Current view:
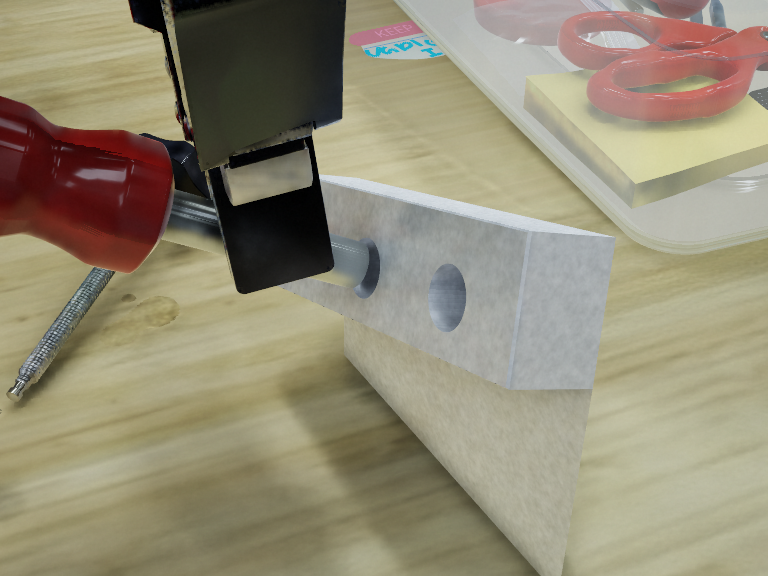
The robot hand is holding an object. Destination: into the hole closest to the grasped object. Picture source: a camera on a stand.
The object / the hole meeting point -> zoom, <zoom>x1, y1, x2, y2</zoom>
<zoom>310, 210, 440, 340</zoom>
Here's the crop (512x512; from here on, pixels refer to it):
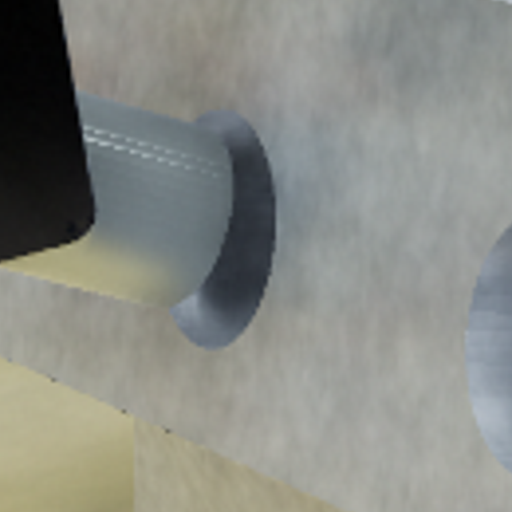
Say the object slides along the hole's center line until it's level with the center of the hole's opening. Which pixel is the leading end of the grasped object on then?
x=221, y=221
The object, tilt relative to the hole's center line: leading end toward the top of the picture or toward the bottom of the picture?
Down
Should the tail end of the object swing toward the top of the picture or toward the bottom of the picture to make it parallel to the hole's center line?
Down
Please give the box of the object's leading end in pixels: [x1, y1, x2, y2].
[144, 129, 238, 311]
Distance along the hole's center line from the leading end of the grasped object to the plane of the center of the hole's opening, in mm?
2 mm
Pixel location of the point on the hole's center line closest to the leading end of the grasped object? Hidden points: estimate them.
x=184, y=227
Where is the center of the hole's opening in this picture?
x=215, y=228
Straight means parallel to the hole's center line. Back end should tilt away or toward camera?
toward
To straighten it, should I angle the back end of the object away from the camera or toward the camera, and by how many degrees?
Toward the camera, 3 degrees
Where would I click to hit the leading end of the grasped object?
x=190, y=220
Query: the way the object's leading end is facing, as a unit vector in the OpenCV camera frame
[0.86, 0.23, 0.46]
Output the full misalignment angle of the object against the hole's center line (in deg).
11
